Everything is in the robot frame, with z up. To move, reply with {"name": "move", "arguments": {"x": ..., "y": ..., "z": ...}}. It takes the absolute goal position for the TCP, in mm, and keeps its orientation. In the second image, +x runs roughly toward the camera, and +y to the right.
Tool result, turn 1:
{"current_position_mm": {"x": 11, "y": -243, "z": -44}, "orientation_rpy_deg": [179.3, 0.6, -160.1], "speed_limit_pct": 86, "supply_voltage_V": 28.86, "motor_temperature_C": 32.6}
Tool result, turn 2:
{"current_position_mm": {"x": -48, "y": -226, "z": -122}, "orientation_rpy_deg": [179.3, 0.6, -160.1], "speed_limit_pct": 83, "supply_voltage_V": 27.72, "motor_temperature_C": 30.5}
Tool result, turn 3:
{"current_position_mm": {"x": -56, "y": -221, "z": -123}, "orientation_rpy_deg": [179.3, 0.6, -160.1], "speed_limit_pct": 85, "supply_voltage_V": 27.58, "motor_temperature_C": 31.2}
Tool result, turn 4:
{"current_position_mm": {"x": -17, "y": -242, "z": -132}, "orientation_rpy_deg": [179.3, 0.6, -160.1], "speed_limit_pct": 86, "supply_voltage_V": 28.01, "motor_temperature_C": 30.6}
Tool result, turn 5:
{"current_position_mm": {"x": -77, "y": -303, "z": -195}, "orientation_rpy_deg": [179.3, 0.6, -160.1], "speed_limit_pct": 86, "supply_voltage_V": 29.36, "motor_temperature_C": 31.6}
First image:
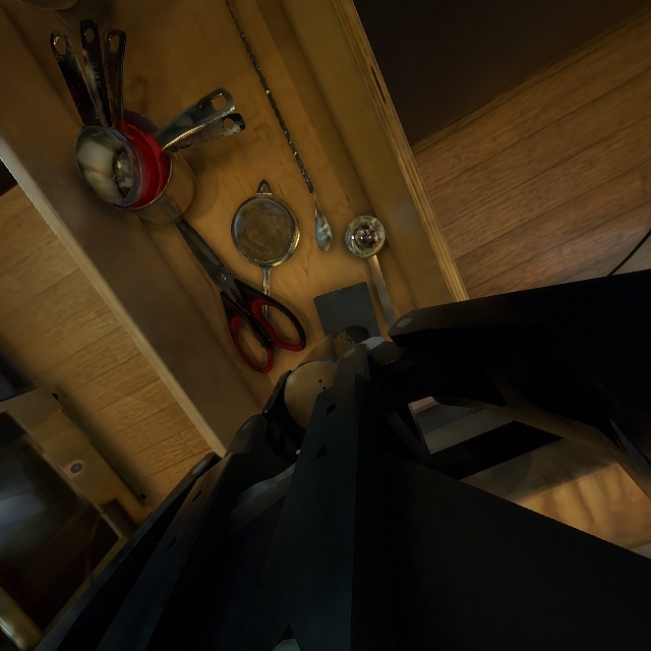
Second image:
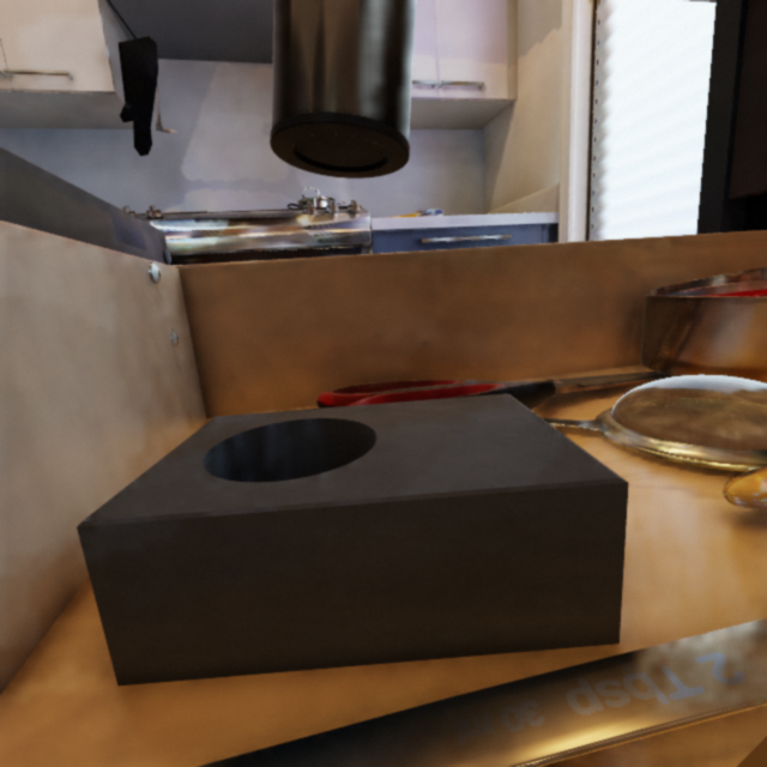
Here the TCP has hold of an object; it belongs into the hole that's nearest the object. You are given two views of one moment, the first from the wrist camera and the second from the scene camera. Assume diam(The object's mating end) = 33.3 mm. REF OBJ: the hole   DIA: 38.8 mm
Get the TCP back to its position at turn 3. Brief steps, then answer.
Now at {"x": -77, "y": -303, "z": -195}
Move by {"x": 21, "y": 82, "z": 72}
x: -77 + 21 = -56
y: -303 + 82 = -221
z: -195 + 72 = -123
=> {"name": "move", "arguments": {"x": -56, "y": -221, "z": -123}}

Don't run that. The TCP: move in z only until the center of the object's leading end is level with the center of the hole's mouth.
{"name": "move", "arguments": {"x": -77, "y": -303, "z": -261}}
